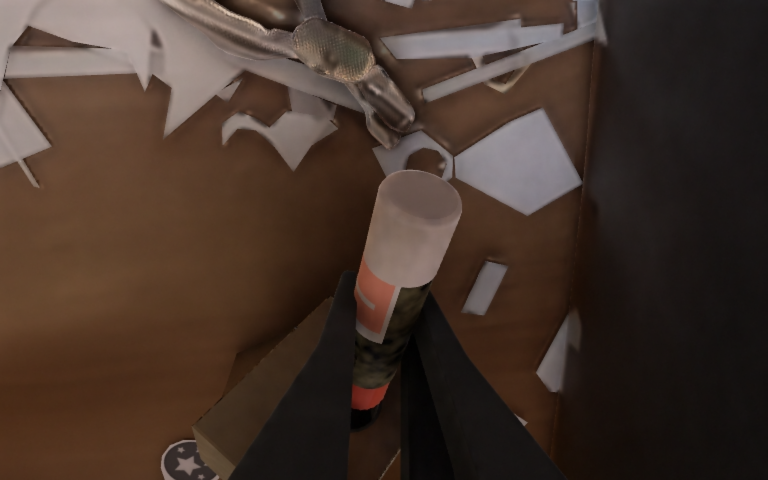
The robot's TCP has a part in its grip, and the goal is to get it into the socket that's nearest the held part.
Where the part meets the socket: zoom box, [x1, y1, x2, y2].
[210, 220, 450, 460]
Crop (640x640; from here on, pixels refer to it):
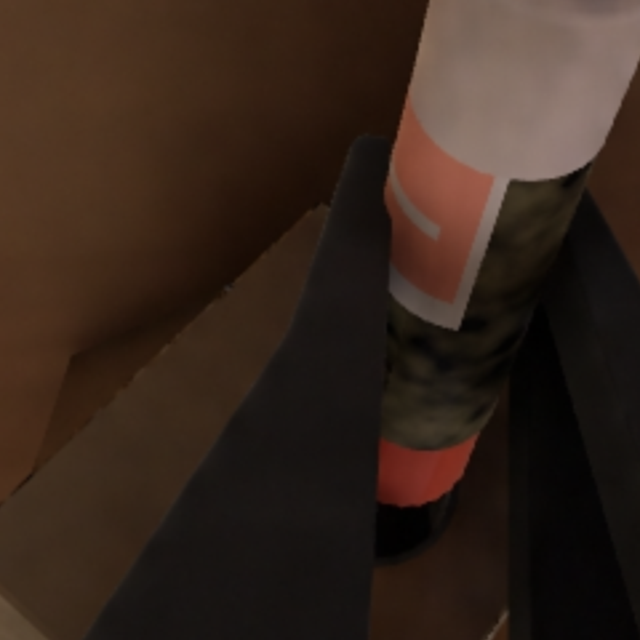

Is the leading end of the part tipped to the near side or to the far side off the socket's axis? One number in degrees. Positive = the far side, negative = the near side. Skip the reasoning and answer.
-4

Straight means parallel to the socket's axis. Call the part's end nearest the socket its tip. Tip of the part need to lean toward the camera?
No

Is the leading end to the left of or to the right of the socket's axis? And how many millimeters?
Right, 2 mm

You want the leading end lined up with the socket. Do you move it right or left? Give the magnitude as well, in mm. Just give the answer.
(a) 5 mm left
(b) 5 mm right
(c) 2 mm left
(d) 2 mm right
c
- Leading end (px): (400, 444)
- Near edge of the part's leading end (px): (379, 506)
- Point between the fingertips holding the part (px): (454, 179)
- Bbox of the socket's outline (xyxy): [294, 406, 450, 558]
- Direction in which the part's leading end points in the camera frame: [-0.19, 0.70, 0.69]
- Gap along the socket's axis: 12 mm
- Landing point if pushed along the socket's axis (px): (385, 485)
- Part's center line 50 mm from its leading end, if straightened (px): (479, 215)
